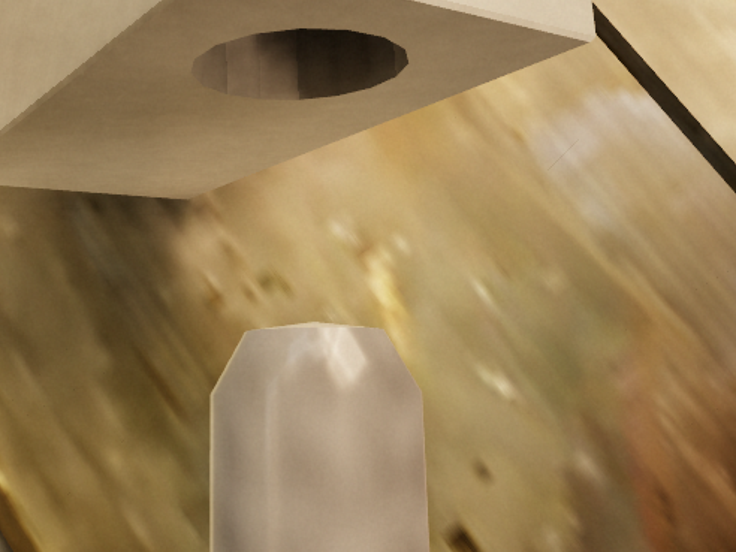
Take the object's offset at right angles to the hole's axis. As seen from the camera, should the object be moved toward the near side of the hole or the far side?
near
